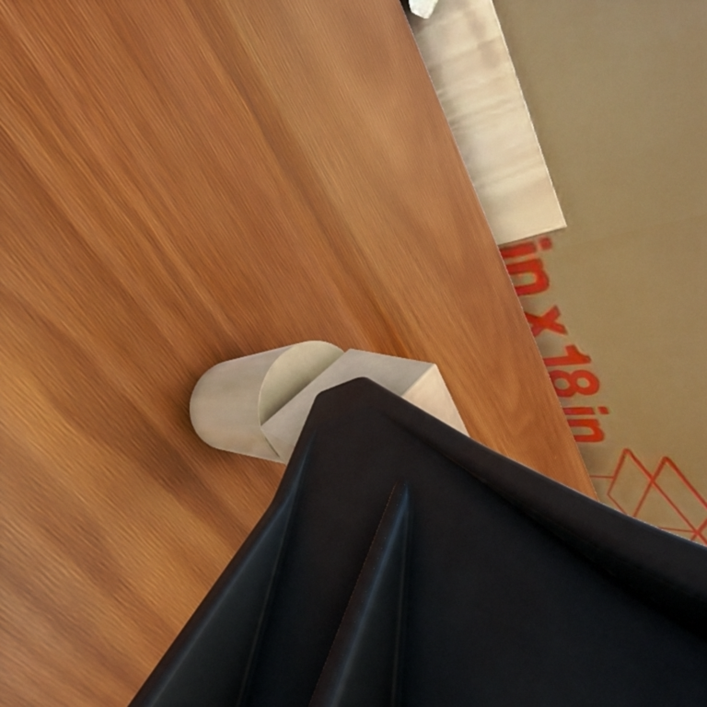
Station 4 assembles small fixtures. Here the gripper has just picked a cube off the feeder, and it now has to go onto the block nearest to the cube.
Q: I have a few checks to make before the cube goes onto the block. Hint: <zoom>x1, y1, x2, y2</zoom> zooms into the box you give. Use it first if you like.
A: <zoom>160, 300, 480, 620</zoom>
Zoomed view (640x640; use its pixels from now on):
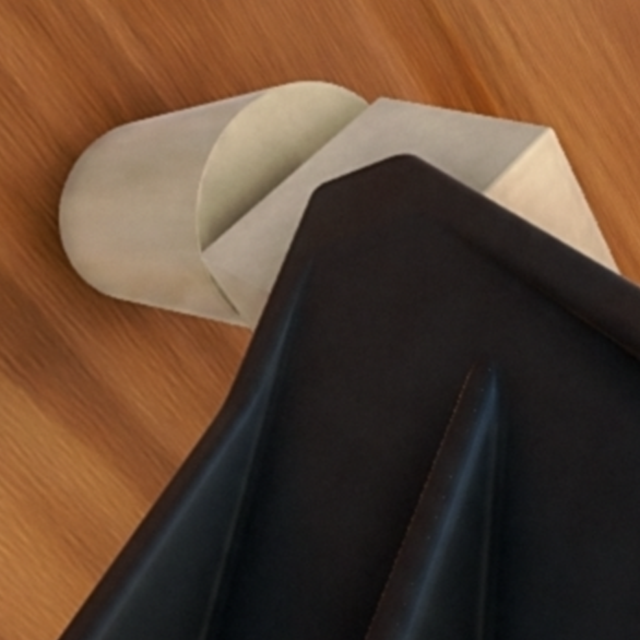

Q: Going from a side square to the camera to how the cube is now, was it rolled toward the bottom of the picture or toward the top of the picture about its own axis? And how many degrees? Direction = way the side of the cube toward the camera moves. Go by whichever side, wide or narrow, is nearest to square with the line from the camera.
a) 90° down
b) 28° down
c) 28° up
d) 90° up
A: c

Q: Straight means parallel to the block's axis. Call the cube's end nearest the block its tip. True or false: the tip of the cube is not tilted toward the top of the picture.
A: False

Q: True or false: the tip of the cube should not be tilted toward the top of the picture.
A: True

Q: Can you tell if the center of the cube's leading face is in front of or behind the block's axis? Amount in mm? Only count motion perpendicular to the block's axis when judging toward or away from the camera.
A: 2.4 mm behind

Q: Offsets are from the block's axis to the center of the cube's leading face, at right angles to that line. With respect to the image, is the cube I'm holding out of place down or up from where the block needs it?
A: down

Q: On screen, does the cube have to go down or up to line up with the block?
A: Up

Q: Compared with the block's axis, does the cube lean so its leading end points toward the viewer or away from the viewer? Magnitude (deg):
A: 1° away

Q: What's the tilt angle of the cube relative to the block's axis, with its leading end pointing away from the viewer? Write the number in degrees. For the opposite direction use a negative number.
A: 1

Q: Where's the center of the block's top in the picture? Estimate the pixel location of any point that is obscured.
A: (311, 208)

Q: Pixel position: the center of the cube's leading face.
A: (352, 266)

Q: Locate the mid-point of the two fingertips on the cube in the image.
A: (448, 255)

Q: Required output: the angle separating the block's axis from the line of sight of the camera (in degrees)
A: 36

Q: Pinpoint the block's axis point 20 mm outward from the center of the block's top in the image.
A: (417, 230)

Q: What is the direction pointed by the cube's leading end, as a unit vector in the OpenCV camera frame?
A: [-0.60, -0.13, 0.79]

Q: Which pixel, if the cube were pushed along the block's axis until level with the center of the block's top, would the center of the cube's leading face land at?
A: (316, 256)

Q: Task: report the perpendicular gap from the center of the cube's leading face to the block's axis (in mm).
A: 6.1

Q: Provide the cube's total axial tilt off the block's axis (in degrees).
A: 5
